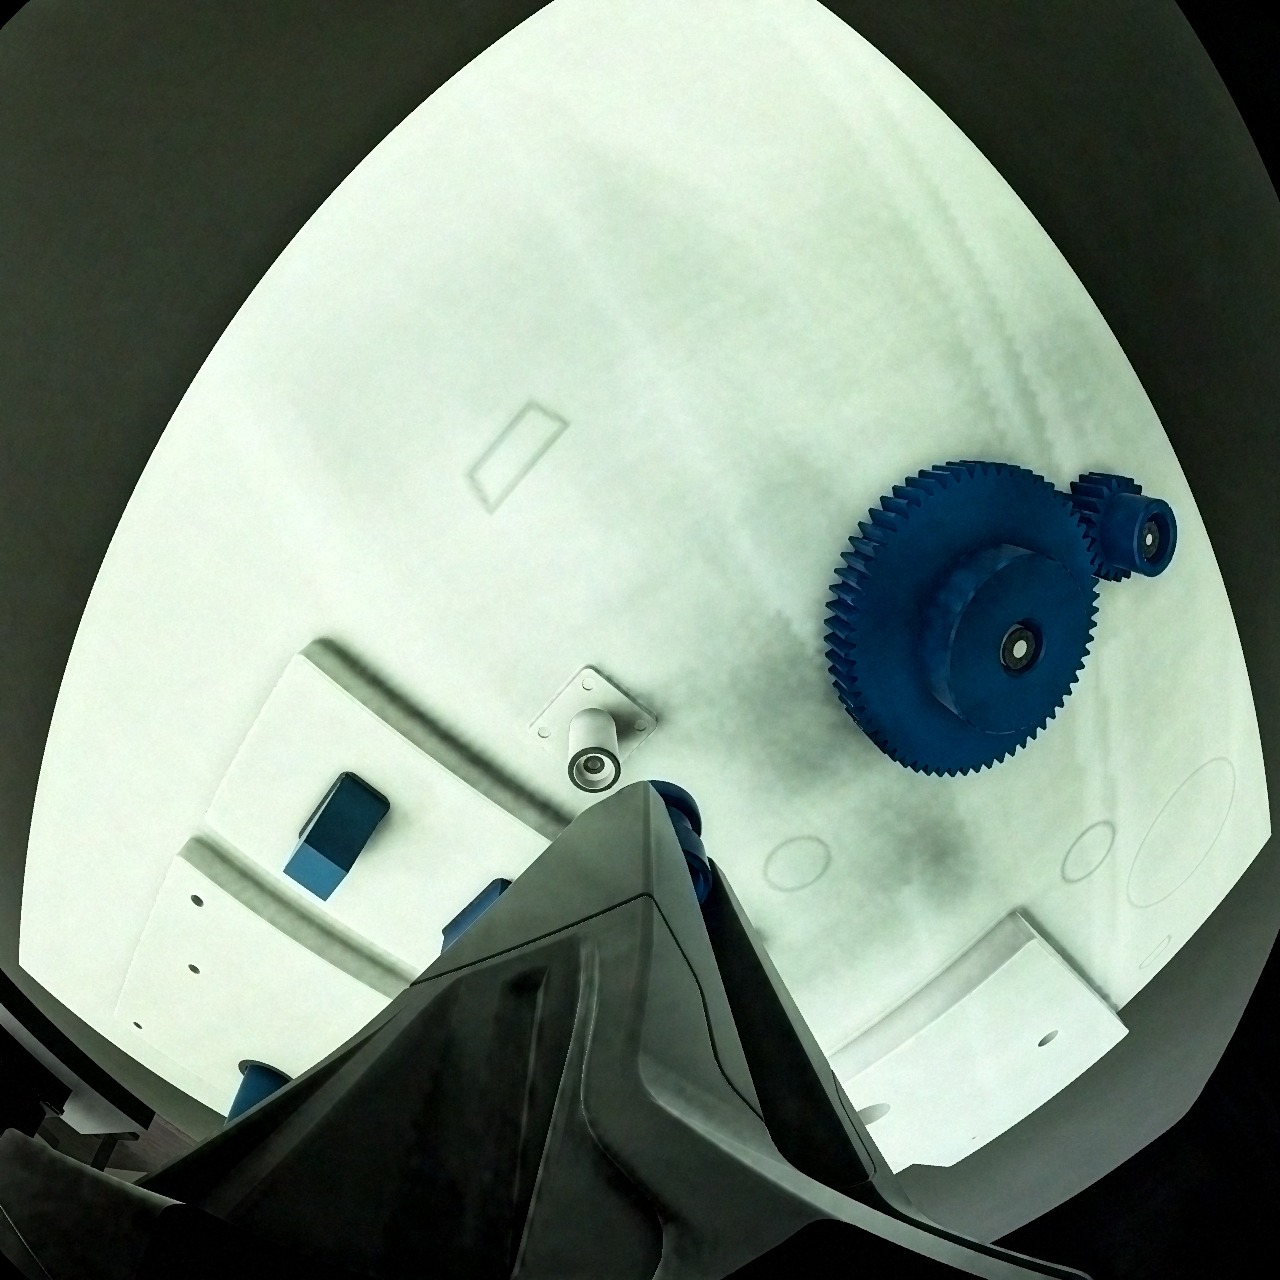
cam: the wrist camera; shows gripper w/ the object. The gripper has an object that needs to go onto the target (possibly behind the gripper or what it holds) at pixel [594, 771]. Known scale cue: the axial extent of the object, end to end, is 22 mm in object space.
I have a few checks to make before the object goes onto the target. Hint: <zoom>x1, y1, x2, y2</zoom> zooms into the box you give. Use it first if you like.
<zoom>530, 650, 760, 880</zoom>
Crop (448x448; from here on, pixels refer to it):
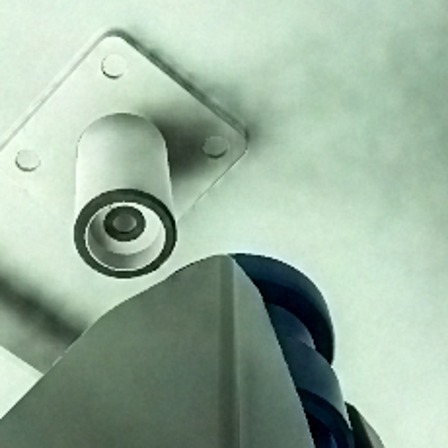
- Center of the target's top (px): [125, 237]
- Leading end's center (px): [233, 330]
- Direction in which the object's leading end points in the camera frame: [-0.07, -0.32, 0.94]
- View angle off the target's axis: 29.9 deg
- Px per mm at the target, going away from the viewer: 10.7
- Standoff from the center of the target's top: 9.5 mm
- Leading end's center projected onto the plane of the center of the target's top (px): [221, 266]
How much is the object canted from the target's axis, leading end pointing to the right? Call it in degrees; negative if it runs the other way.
1.2
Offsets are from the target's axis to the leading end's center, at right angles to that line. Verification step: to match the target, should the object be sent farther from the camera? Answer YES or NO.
NO
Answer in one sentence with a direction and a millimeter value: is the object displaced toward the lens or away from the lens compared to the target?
It is displaced 3.8 mm away from the lens.
